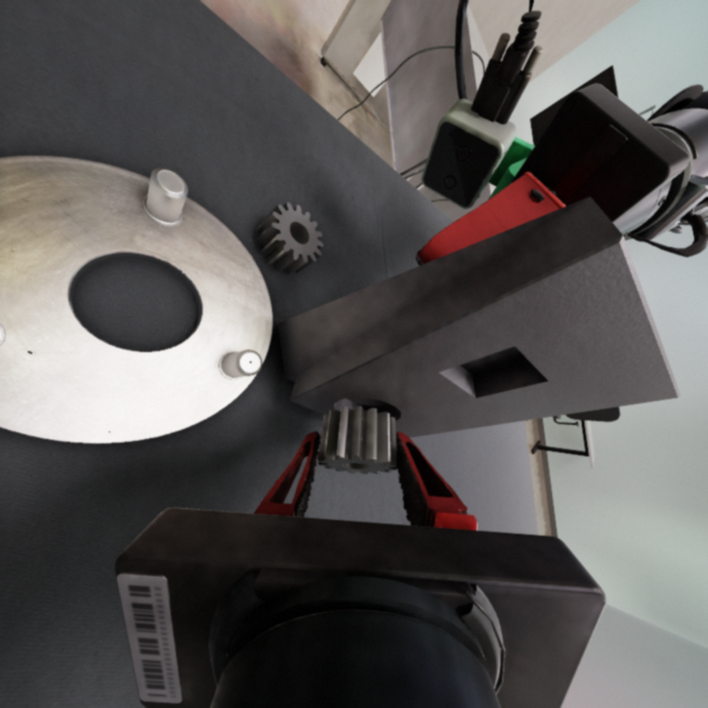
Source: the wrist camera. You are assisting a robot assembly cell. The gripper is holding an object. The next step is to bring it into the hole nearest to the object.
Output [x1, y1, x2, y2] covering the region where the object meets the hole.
[260, 310, 430, 480]
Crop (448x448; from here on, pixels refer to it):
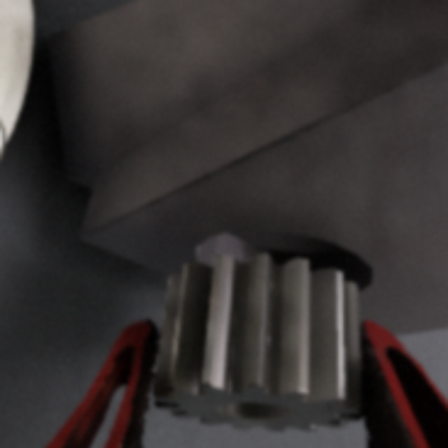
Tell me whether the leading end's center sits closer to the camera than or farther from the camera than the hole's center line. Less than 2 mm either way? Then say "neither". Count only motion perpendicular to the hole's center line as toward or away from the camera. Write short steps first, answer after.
Leading end at (263, 290), hole at (282, 268)
Gap along the axis ≈ 9.3 mm
Pushed straight in, it lands at (268, 252)
Its miss has a component of 14.3 px closer to the camera
Scale that way ≈ 1.58 px/mm
Offset = 14.3 / 1.58 = 9.1 mm
=> Closer
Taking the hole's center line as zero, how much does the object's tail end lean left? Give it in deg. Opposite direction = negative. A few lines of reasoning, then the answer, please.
Leading end at (263, 290)
20 mm back along its center line: (258, 384)
If it were straight, that would be at (250, 384)
The difference has a component of 7.9 px right
At about 4.86 px/mm, that's 7.9 / 4.86 = 1.6 mm
Its tail end leans asin(1.6 / 20) = 5° that way, so its leading end points left
=> -5
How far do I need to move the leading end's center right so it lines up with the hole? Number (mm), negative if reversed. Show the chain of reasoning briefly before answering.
Leading end at (263, 290), hole at (282, 268)
Gap along the axis ≈ 9.3 mm
Pushed straight in, it lands at (268, 252)
Its miss has a component of 16.3 px left
Scale that way ≈ 4.22 px/mm
Offset = 16.3 / 4.22 = 3.9 mm
=> 3.9
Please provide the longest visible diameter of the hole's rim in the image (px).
177 px
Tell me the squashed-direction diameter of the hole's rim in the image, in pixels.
65 px
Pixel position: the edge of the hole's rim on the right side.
(372, 281)
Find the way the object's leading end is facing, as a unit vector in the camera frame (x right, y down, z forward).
[0.06, -0.81, 0.58]
